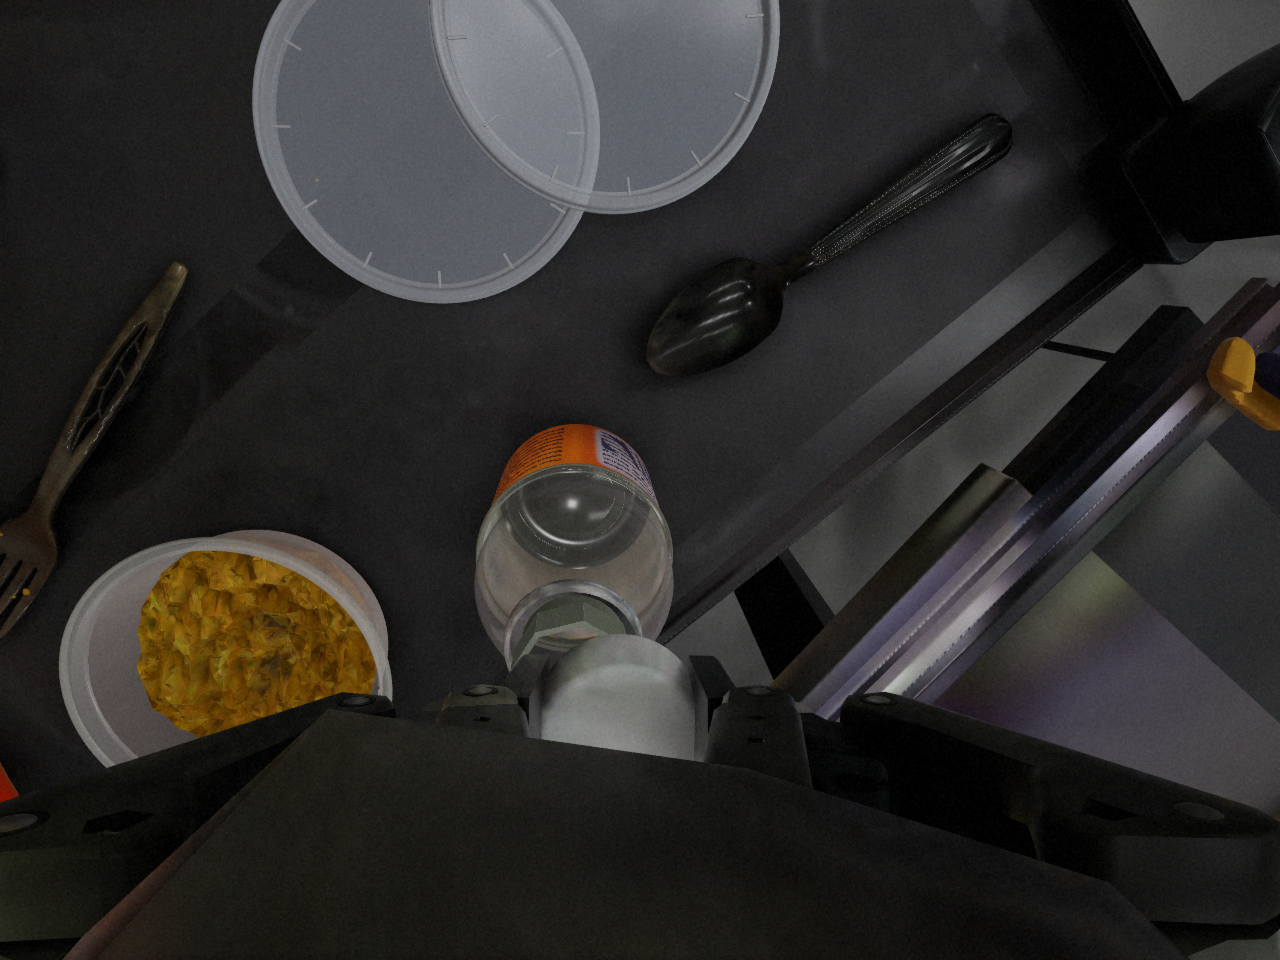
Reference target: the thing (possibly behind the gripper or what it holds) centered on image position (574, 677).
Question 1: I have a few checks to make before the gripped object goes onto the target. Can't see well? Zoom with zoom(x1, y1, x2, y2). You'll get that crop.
zoom(410, 540, 750, 880)
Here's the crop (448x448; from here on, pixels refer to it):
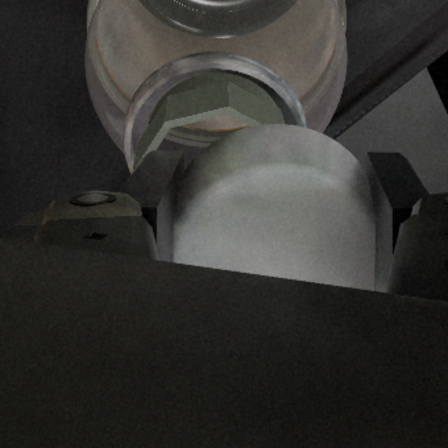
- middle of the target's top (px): [216, 181]
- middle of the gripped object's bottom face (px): [274, 215]
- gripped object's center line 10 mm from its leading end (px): [275, 251]
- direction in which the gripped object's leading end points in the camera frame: [-0.05, -0.28, 0.96]
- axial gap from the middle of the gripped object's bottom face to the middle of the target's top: 8.6 mm
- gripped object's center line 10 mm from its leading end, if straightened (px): [277, 251]
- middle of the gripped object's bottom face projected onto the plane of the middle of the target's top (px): [272, 188]
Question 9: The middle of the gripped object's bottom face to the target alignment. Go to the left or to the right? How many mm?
9.9 mm left
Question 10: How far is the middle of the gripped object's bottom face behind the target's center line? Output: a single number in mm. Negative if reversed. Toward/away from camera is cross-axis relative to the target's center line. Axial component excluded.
1.9
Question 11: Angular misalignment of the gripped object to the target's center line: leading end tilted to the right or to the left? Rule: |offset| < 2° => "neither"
neither
